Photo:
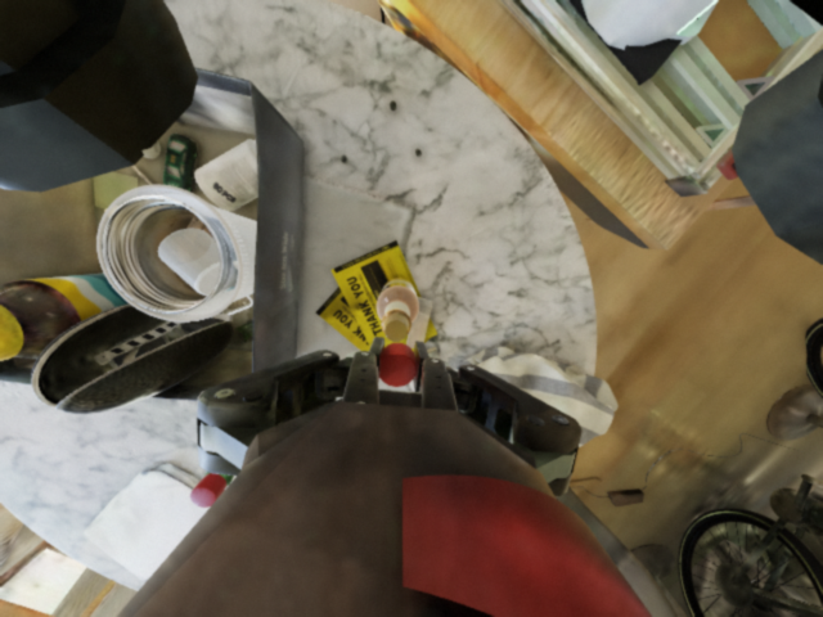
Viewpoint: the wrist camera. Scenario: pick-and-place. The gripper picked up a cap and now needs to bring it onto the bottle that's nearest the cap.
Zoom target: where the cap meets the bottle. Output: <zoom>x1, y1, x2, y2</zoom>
<zoom>330, 270, 460, 400</zoom>
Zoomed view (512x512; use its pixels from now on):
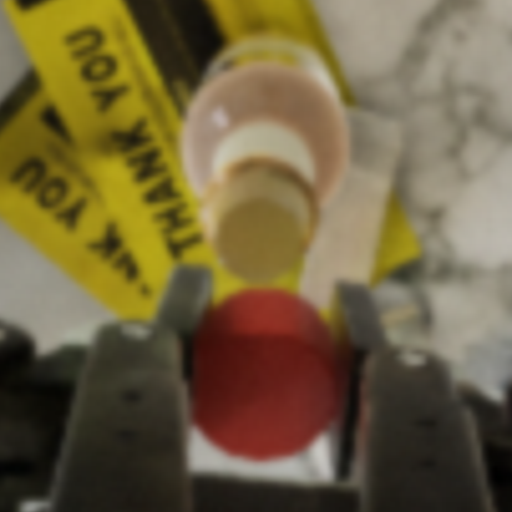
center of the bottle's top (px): (258, 242)
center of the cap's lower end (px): (264, 348)
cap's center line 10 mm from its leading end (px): (262, 382)
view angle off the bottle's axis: 18°

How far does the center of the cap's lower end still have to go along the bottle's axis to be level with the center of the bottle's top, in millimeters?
Can't tell exactly at this size: roughly 23 to 44 mm. A closer look would settle it.
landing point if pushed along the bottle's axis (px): (266, 275)

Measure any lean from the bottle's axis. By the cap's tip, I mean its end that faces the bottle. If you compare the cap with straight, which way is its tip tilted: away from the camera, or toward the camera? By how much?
Toward the camera, 8 degrees

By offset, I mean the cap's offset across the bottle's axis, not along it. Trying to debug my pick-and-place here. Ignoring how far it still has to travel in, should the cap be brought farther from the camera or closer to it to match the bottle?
Closer

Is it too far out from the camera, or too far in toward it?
Too far out from the camera, 7.1 mm.
